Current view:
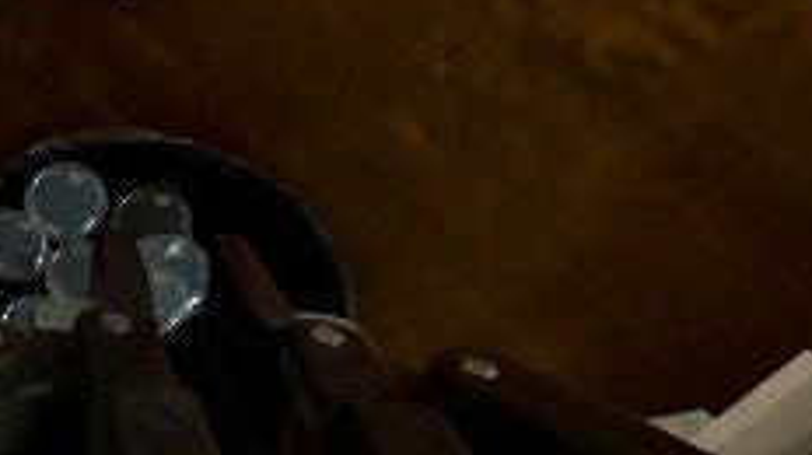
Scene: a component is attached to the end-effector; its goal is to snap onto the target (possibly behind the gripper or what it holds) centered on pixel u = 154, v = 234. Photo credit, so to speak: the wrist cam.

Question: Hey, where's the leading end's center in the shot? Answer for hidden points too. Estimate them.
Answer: (161, 270)
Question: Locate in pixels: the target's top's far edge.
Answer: (161, 257)
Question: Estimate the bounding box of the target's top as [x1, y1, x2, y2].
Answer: [128, 211, 179, 258]
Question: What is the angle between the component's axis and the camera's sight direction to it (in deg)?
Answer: 31°
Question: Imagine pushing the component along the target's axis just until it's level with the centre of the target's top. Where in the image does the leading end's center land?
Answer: (148, 226)
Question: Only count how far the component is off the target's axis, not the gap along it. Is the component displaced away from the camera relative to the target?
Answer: No
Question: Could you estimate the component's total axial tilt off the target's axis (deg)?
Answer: 5°
